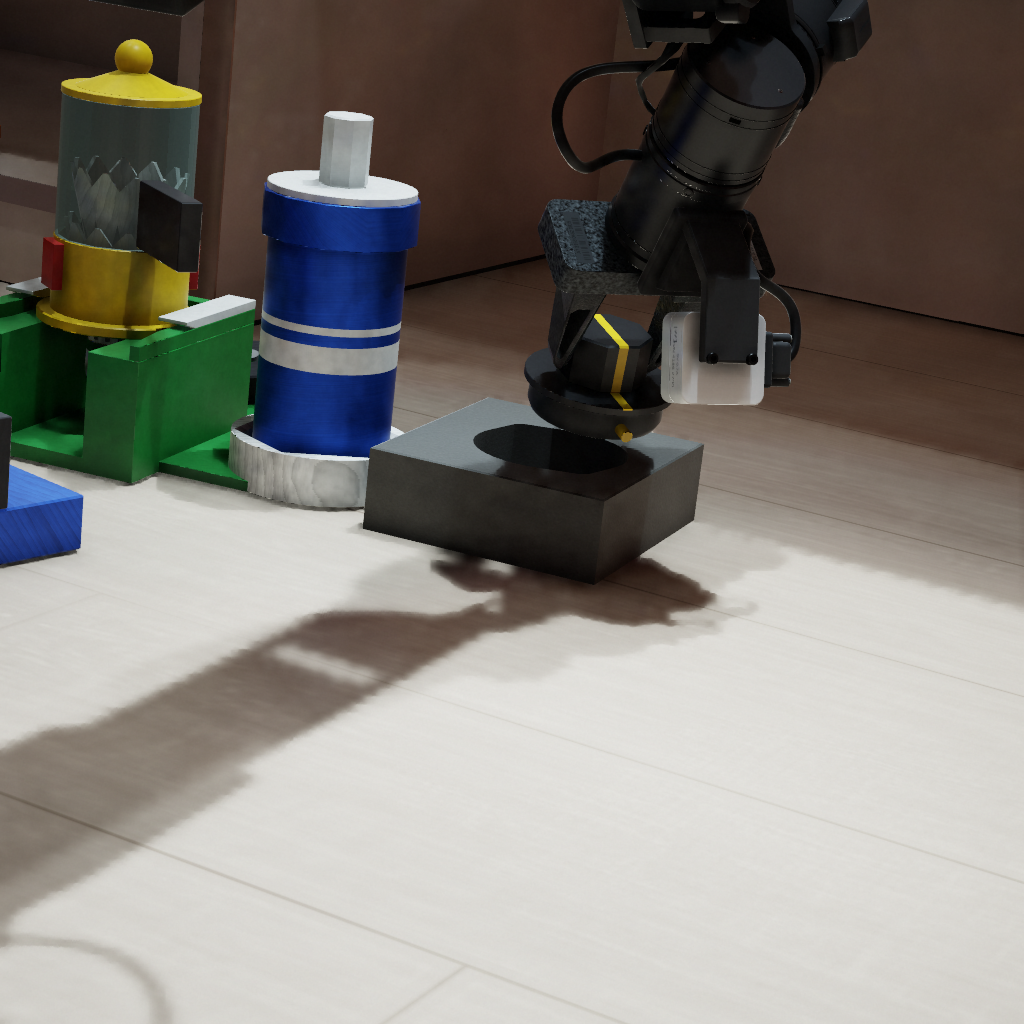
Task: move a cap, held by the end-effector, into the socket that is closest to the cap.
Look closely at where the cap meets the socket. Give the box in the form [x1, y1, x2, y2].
[340, 200, 770, 630]
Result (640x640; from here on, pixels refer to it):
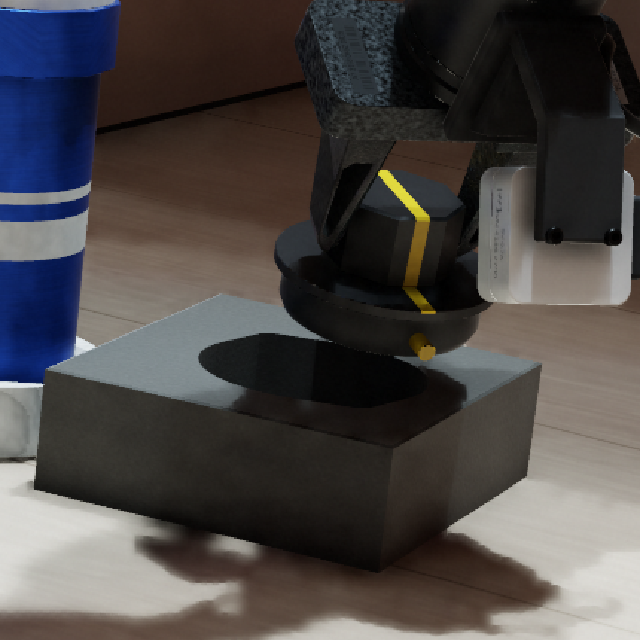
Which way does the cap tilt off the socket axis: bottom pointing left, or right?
Left
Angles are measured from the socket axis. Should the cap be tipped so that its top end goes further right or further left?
left
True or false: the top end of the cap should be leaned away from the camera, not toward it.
True
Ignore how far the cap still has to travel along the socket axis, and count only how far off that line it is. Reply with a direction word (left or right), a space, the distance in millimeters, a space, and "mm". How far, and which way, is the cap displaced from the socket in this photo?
right 19.6 mm
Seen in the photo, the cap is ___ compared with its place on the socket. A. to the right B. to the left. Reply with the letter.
A
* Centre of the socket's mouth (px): (313, 369)
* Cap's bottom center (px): (377, 315)
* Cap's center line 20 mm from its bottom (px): (387, 262)
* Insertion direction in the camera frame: [-0.11, 0.95, 0.29]
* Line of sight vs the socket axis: 75°
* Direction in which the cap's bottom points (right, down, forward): [-0.16, 0.89, 0.44]
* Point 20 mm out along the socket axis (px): (320, 313)
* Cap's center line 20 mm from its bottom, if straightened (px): (383, 259)
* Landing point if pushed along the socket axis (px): (369, 375)
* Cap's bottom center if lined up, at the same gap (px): (320, 308)
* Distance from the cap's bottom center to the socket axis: 19.6 mm
